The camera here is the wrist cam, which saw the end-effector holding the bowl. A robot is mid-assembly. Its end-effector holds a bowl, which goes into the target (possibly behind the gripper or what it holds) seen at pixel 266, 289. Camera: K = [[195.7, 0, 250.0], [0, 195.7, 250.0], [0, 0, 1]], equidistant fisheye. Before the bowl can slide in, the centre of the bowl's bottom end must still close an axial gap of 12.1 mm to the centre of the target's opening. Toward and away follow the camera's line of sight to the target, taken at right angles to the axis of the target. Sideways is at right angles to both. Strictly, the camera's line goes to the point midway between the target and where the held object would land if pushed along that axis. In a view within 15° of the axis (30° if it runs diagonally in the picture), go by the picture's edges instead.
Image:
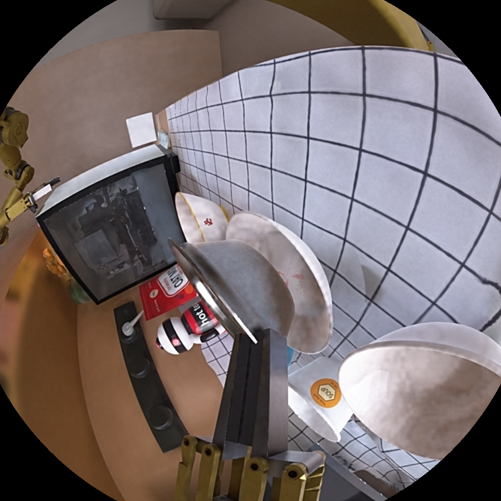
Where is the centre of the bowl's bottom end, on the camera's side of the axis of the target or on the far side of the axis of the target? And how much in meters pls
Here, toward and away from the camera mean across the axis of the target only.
Can't tell exactly from this view: probably between 0.032 m to the camera's side and 0.019 m to the camera's side. I'd look again from closer, or from another side.

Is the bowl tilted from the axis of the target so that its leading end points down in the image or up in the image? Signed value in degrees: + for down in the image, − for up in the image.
-8

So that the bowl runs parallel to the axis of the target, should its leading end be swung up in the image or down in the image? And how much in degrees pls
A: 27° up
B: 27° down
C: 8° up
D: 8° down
D

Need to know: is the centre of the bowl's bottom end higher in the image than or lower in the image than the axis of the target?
Higher

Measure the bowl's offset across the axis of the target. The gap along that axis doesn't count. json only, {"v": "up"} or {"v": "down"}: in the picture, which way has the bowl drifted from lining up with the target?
{"v": "up"}

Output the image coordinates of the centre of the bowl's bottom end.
x=259, y=280

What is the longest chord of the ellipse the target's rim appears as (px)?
157

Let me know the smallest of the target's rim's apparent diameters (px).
69

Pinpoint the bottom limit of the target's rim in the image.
x=305, y=352

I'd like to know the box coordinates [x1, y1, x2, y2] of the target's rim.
[226, 214, 328, 352]

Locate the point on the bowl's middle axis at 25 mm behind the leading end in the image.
x=241, y=295

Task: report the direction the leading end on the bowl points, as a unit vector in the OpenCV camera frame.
[0.75, -0.54, 0.39]

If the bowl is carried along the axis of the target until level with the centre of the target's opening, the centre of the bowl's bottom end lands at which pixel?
x=268, y=275
